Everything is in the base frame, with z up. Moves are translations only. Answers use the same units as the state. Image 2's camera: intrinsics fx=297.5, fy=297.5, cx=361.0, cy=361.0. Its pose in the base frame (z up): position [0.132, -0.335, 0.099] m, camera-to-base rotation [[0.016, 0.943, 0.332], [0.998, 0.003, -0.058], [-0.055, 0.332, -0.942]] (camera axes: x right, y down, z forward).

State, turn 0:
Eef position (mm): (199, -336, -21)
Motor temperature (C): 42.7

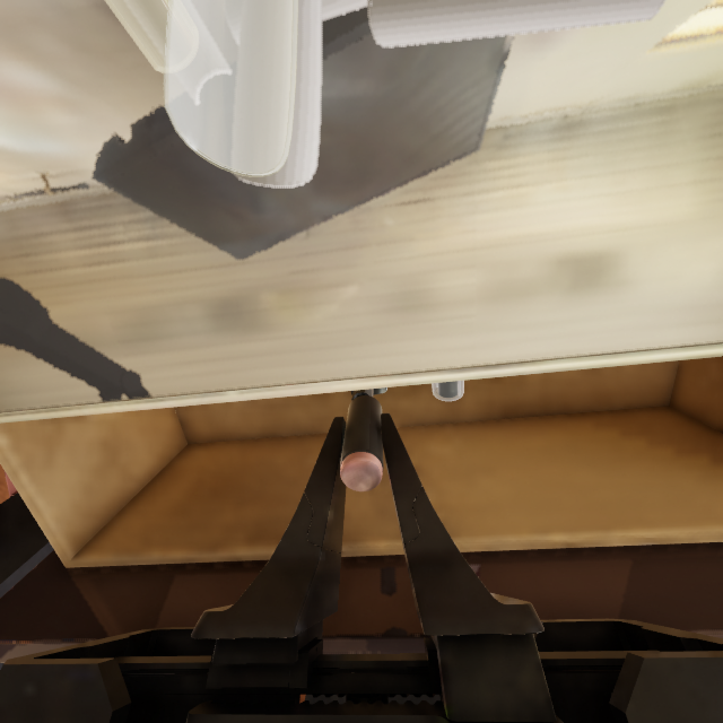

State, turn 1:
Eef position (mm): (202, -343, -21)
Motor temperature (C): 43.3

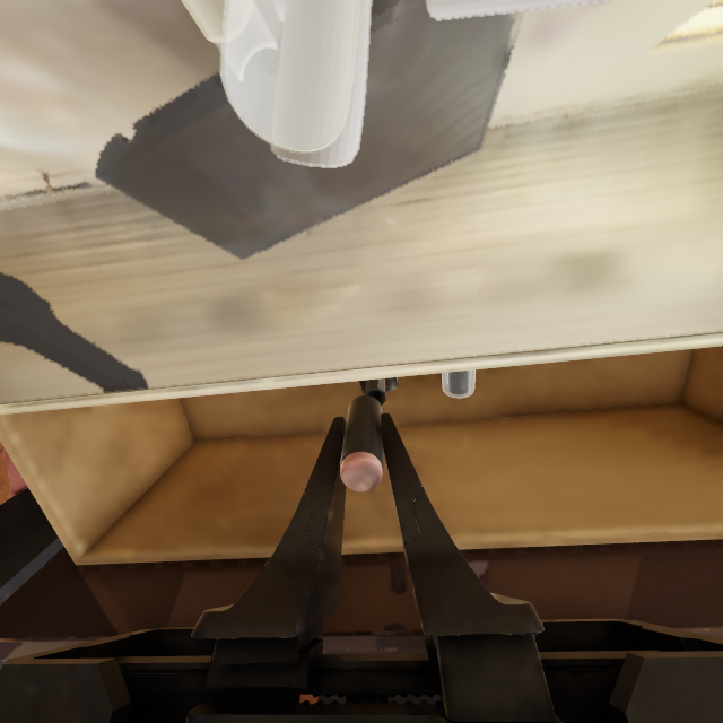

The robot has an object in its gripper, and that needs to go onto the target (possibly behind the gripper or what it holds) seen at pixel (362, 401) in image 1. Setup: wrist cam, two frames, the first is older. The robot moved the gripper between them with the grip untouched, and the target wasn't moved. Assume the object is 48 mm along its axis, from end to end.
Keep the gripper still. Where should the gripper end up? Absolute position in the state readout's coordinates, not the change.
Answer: (202, -343, -21)

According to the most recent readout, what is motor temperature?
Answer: 43.3 C
